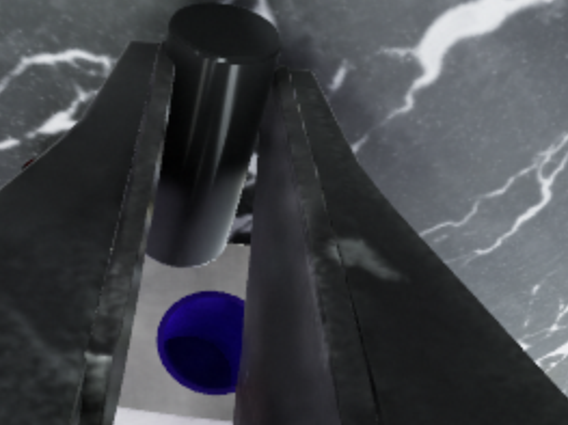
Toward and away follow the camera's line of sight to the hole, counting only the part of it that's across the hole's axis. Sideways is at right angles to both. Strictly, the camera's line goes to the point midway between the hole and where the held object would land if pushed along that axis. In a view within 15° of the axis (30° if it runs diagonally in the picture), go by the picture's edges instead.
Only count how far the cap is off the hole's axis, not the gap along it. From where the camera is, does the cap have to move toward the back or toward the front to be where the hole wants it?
front
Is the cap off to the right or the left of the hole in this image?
The left
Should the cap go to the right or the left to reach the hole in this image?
The right
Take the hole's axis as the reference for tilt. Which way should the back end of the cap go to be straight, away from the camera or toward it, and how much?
Toward the camera, 16.8 degrees.
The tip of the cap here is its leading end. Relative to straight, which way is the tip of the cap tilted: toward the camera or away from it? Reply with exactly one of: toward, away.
toward
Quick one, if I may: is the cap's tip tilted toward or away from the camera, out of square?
Toward
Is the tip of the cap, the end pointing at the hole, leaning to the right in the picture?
Yes
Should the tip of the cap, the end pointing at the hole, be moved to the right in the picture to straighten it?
No
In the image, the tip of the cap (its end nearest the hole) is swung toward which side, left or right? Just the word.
right
